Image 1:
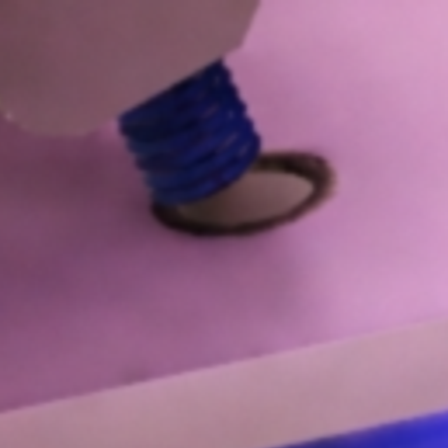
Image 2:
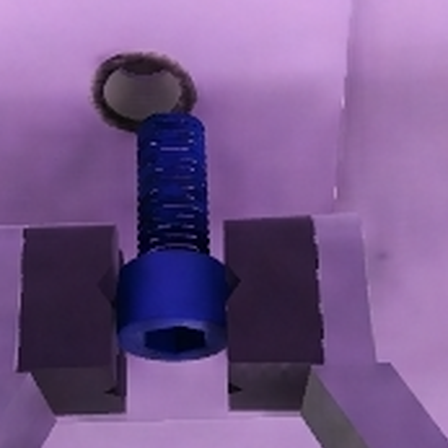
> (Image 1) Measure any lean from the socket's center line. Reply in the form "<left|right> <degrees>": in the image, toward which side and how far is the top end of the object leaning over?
left 13
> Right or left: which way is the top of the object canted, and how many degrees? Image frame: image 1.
Left, 13 degrees
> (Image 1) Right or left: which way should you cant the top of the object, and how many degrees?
Right, 13 degrees
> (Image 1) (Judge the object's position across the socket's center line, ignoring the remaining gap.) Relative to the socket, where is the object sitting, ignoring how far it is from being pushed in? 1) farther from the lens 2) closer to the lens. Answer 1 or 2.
2
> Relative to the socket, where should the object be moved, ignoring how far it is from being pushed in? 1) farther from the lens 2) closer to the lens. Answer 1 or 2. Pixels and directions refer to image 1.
1
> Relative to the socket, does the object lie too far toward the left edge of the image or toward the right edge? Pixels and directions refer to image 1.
It lies too far toward the left edge.
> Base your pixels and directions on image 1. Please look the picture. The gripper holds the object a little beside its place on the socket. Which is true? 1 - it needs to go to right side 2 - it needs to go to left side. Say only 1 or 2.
1
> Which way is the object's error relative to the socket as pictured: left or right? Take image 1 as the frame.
Left
